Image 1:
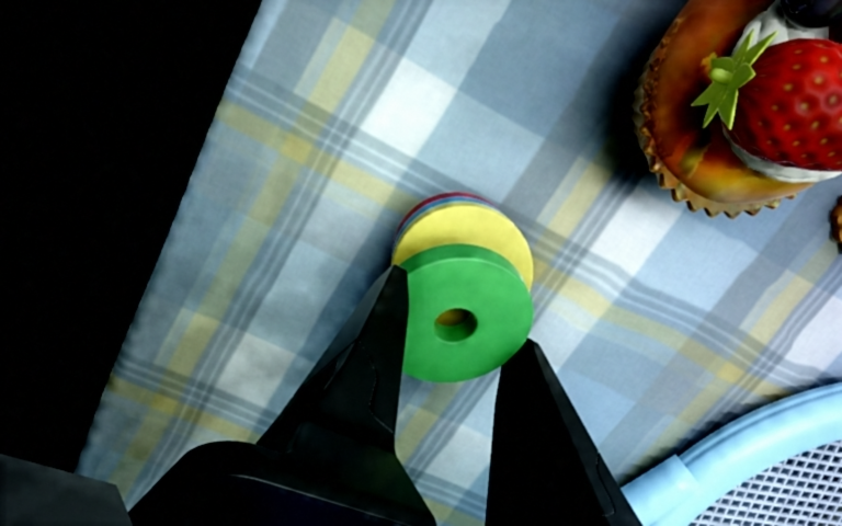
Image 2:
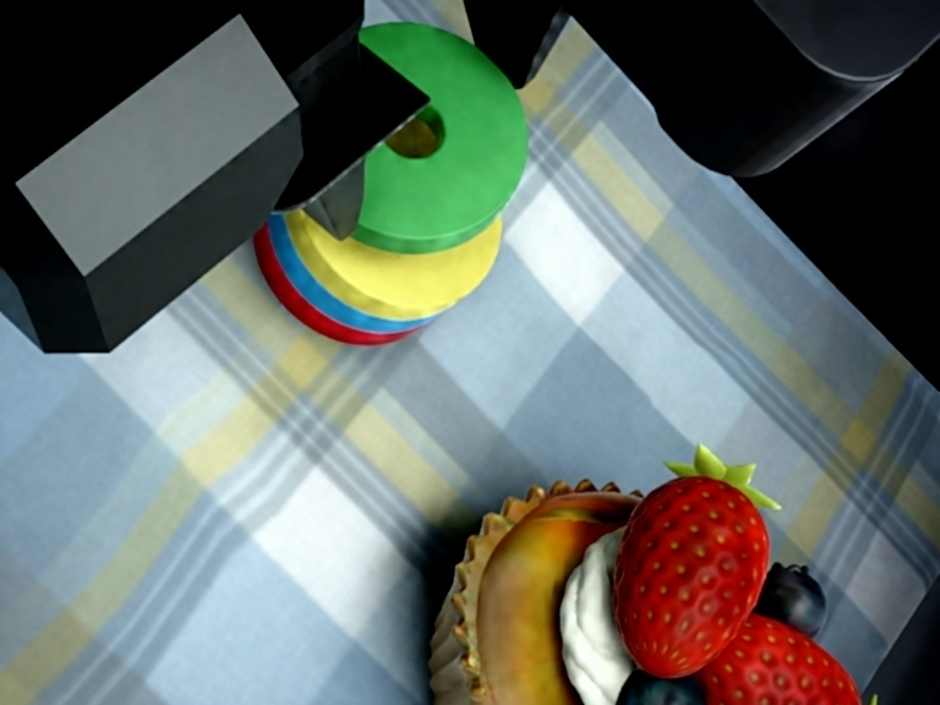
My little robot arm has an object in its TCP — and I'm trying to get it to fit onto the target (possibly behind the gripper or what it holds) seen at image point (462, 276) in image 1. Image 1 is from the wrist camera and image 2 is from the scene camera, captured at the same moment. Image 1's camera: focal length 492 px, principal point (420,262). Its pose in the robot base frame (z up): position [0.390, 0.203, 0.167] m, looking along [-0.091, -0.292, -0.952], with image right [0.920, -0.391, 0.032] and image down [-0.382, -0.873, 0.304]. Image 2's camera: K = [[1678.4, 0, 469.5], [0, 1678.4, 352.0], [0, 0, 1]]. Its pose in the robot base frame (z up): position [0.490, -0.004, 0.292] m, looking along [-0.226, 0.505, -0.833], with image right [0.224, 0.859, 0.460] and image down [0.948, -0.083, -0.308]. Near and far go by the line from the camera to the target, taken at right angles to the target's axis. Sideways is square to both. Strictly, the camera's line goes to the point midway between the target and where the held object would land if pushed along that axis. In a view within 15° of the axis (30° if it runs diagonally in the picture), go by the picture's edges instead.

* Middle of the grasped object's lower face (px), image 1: (451,308)
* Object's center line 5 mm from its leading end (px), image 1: (453,319)
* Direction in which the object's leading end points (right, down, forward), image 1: [-0.10, -0.53, 0.84]
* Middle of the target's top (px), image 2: (402,200)
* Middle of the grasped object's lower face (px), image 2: (404,146)
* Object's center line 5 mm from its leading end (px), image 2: (409,134)
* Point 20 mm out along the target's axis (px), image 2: (449,158)
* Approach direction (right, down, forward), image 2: [-0.46, 0.31, 0.83]
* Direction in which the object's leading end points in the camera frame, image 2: [-0.21, 0.31, 0.93]
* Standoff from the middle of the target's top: 1.2 cm
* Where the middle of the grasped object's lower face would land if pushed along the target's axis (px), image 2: (379,170)
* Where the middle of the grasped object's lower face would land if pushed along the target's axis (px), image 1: (447,294)
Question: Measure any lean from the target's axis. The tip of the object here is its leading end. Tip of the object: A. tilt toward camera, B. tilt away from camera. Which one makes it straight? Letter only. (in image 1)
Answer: B
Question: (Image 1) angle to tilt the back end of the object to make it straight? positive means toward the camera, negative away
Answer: +15°
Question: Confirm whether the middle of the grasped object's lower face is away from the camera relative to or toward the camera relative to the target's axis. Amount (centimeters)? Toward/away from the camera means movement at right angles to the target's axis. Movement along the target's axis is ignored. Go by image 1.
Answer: Away, 0.4 cm
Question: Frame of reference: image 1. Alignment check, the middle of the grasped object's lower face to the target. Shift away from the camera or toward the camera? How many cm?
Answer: Toward, 0.4 cm
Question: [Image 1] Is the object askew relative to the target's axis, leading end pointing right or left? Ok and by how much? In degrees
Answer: 0°
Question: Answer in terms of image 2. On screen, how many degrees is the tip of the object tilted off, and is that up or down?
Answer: 10°, down
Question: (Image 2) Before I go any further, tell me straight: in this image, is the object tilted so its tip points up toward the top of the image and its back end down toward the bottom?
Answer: No
